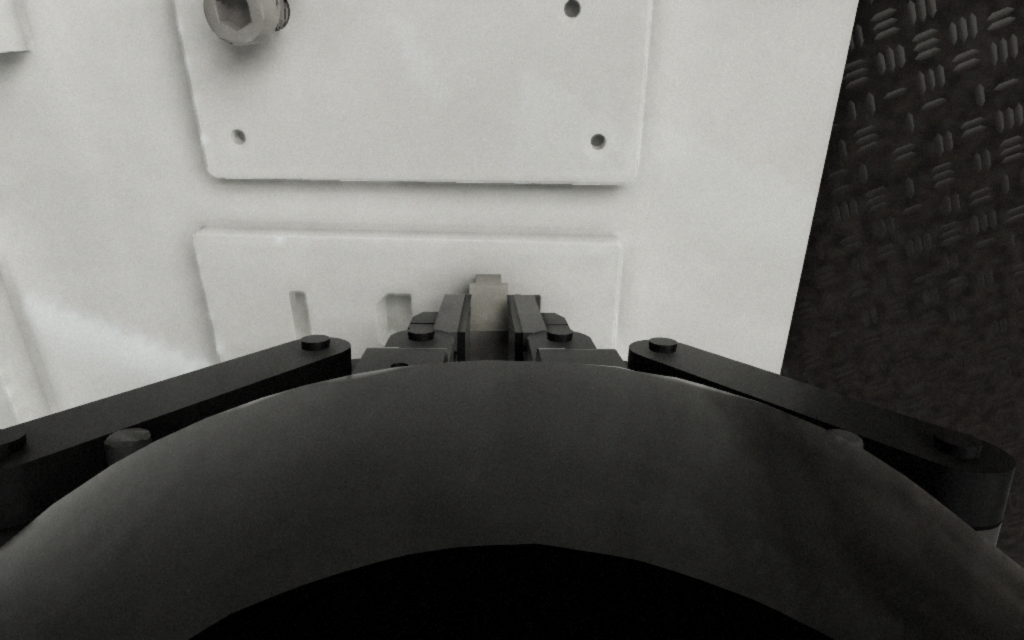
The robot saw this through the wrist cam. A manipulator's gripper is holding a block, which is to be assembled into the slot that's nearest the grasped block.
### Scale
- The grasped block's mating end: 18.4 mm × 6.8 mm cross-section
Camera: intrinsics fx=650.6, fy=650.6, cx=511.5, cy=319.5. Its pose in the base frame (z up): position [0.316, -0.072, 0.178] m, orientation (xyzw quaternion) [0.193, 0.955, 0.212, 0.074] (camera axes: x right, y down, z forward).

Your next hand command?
Swing the block's tail end 6° left, pivoting on its leading end. Shift the block 11.3 mm right and 5.3 mm farther from the camera. Then slide it straight in.
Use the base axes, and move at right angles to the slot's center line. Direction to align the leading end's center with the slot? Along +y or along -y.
+y
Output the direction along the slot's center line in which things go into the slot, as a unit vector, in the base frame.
[0.00, 0.00, -1.00]
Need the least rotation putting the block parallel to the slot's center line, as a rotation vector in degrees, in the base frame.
[2, 5, 0]
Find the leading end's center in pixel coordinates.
(488, 305)
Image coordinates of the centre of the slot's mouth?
(526, 326)
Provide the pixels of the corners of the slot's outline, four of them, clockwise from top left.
(513, 294), (540, 295), (539, 357), (512, 356)
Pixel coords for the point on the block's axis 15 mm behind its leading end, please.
(488, 329)
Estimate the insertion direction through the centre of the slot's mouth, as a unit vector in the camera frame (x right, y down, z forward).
[0.06, -0.43, 0.90]
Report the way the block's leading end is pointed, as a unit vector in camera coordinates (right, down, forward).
[-0.04, -0.43, 0.90]
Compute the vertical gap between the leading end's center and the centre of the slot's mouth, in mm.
1.1
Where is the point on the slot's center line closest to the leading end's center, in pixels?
(526, 328)
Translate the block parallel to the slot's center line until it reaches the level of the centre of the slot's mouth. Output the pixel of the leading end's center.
(488, 303)
